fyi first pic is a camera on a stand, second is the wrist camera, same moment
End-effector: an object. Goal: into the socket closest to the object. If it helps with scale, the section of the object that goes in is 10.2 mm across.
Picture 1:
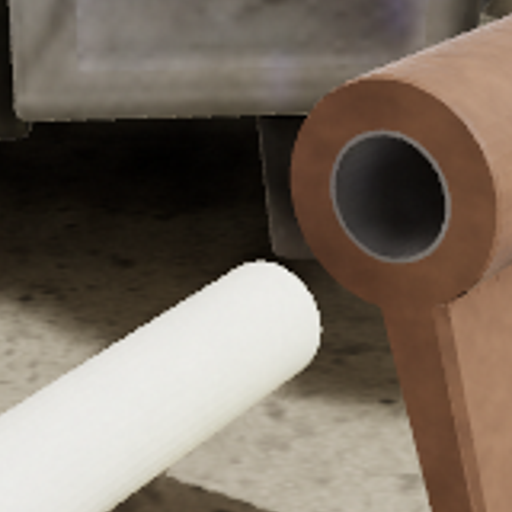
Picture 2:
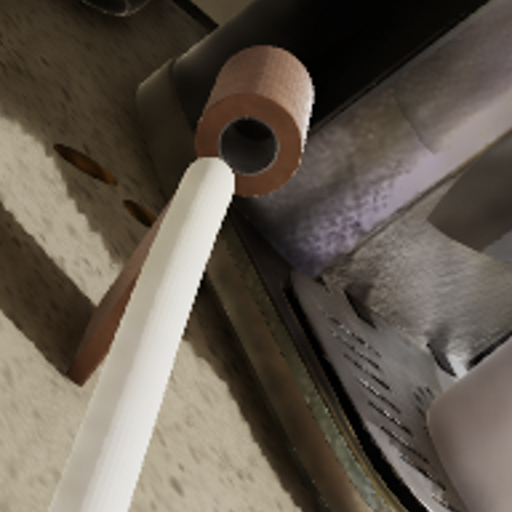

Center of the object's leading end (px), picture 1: (282, 309)
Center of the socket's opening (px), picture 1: (388, 197)
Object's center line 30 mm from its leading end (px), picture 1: (40, 469)
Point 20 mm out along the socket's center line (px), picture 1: (256, 266)
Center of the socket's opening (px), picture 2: (248, 145)
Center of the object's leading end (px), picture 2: (211, 178)
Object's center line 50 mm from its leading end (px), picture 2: (162, 278)
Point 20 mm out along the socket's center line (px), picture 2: (239, 176)
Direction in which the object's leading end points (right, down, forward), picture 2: [0.20, -0.34, 0.92]
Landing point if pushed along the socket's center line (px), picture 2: (218, 157)
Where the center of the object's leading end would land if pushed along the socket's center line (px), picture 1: (370, 260)

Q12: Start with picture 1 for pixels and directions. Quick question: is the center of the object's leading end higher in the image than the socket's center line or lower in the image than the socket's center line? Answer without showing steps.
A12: Lower

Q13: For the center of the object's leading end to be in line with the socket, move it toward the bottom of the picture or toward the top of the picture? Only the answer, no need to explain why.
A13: Up

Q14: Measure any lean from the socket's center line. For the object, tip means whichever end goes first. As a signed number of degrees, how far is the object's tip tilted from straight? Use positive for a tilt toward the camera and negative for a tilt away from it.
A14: +3°

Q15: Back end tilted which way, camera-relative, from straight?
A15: Away from the camera.

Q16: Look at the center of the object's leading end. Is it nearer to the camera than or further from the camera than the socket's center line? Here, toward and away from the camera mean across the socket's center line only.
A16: Further

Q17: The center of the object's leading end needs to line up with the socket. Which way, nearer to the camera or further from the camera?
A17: Nearer

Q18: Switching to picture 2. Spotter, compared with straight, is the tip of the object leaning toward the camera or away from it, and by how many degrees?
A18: Toward the camera, 3°
